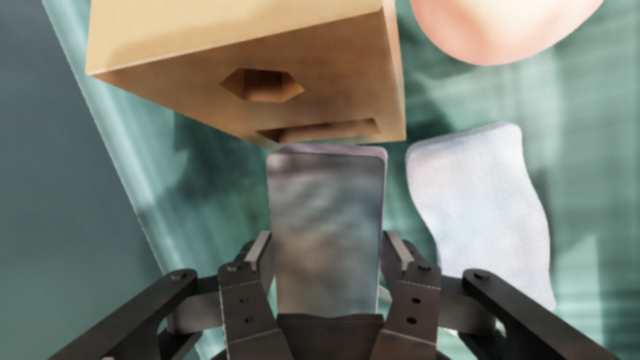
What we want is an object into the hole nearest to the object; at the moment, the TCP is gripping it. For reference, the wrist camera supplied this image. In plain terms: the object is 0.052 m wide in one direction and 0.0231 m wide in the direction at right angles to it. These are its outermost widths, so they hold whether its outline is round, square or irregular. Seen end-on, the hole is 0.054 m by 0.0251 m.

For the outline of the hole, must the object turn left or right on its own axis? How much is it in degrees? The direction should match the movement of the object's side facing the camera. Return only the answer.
Left, 3°
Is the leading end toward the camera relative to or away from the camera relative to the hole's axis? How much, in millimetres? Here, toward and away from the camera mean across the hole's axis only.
Toward, 2.0 mm
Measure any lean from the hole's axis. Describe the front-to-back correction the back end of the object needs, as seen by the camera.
Leaning toward the camera
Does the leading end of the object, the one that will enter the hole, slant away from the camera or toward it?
toward
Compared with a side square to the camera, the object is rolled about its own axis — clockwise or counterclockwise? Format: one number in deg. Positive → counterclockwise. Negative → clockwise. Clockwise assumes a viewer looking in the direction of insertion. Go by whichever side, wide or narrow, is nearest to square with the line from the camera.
13
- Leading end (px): [327, 149]
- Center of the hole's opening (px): [319, 132]
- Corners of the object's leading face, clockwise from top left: [266, 152], [285, 141], [385, 146], [382, 159]
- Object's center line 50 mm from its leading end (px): [328, 245]
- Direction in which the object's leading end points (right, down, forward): [-0.01, -0.94, -0.33]
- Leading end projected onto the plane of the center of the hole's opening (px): [327, 131]
